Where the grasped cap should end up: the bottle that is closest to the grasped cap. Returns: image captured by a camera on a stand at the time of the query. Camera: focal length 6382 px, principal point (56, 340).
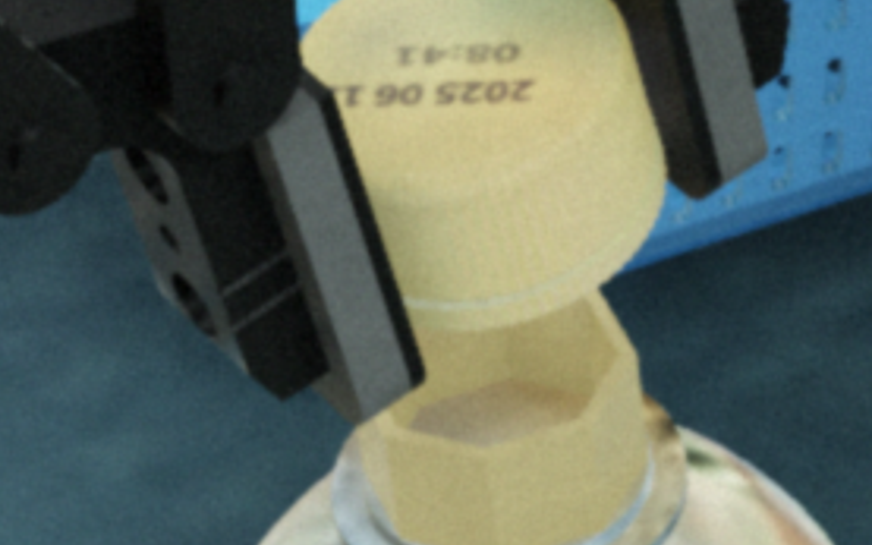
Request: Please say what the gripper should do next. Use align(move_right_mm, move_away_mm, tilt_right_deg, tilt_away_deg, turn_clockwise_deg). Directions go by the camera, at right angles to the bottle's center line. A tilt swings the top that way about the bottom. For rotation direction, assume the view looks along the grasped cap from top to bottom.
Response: align(-1.8, 2.2, 6, 3, 0)
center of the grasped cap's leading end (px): (490, 201)
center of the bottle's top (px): (491, 359)
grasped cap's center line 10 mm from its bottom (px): (466, 120)
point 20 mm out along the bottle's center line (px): (467, 190)
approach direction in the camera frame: [0.15, 0.73, 0.66]
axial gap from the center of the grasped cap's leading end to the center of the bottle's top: 20 mm
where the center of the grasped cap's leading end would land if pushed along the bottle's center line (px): (514, 373)
